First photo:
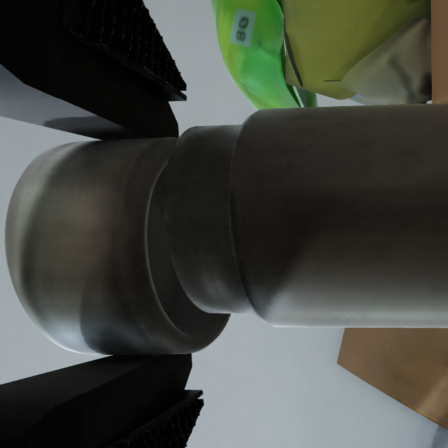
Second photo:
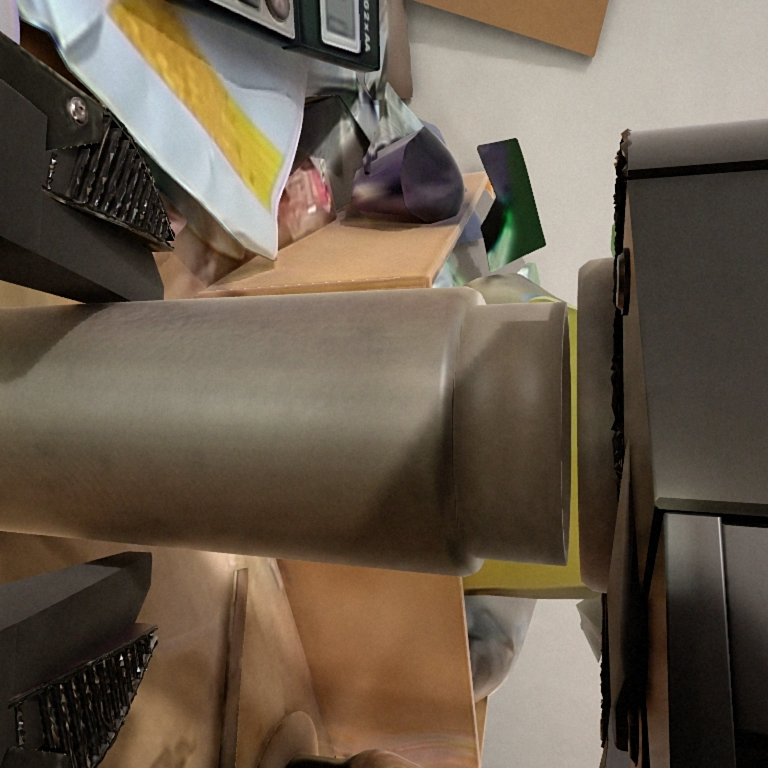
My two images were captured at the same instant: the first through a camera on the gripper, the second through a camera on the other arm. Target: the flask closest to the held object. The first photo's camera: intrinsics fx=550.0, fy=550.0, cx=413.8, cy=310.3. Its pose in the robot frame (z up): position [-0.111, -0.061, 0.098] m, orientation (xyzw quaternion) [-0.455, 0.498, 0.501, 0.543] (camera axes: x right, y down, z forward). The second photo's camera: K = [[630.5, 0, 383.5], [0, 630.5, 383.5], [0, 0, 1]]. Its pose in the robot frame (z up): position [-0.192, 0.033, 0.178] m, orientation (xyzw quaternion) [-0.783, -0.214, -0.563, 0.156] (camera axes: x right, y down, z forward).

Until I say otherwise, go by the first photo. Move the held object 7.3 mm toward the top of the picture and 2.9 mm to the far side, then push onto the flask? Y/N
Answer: Yes. It's already straight, so go ahead.
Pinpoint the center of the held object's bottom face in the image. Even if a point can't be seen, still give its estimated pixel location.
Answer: (198, 247)
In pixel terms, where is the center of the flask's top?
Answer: (210, 222)
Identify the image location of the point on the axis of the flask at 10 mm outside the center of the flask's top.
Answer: (178, 222)
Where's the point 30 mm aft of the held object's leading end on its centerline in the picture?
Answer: (102, 249)
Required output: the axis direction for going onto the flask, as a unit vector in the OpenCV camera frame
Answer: [1.00, -0.01, -0.09]
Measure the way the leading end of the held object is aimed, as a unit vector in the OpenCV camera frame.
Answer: [1.00, -0.01, -0.10]
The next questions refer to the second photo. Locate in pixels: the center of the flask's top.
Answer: (567, 434)
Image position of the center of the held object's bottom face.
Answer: (580, 422)
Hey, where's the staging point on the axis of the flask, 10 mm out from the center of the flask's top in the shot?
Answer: (619, 435)
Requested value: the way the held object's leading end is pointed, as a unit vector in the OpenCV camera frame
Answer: [-0.95, 0.01, 0.32]
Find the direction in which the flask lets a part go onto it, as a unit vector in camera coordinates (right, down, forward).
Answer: [-0.95, 0.00, 0.32]
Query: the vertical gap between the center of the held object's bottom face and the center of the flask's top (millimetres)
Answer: 2.8 mm
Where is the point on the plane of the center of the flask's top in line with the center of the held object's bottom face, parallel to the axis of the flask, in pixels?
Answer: (565, 422)
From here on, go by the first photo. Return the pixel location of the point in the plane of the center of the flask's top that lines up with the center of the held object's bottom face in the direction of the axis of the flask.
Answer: (208, 247)
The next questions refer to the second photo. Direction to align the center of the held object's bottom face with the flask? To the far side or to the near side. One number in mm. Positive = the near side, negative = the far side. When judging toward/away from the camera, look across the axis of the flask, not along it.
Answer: -7.4
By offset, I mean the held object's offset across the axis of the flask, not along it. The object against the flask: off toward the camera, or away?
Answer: toward the camera
